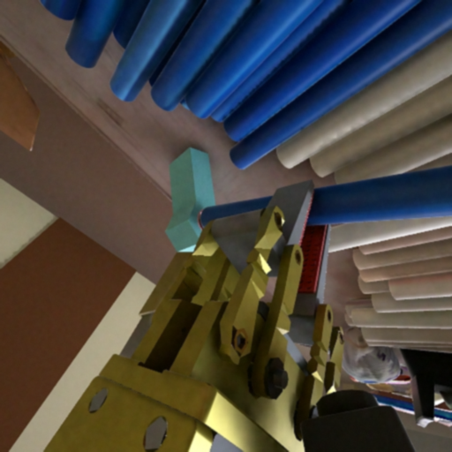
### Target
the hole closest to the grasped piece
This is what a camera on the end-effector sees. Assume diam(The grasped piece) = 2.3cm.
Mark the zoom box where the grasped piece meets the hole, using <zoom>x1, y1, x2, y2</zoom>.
<zoom>150, 180, 250, 280</zoom>
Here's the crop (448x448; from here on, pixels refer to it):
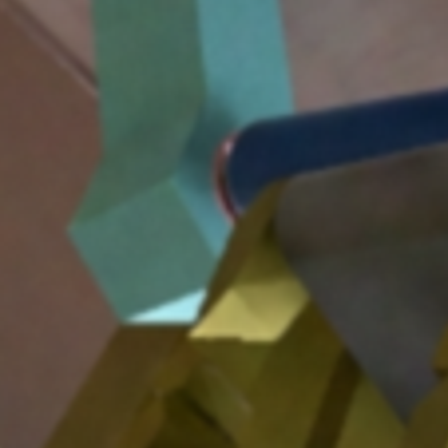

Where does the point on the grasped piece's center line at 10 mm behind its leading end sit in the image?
[300, 172]

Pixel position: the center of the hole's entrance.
[263, 187]

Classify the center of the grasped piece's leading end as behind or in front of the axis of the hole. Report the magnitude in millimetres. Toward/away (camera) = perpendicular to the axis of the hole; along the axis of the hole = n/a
7 mm in front

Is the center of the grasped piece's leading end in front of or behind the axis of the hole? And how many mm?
7 mm in front

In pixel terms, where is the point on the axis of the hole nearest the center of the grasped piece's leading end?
[292, 174]

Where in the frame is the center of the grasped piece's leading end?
[266, 176]

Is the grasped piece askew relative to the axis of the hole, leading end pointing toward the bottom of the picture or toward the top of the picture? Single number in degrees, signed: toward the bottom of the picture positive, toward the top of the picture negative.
-12

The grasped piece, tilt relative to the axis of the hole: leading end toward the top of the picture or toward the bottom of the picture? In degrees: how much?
12° up

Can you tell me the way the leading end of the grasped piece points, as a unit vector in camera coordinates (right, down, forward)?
[-0.72, 0.06, 0.69]

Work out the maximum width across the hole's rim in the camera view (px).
111

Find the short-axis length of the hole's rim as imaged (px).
80

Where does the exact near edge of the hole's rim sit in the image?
[225, 205]

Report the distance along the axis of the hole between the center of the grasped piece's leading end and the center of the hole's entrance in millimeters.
10 mm

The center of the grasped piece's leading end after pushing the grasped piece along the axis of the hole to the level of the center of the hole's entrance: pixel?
[236, 190]
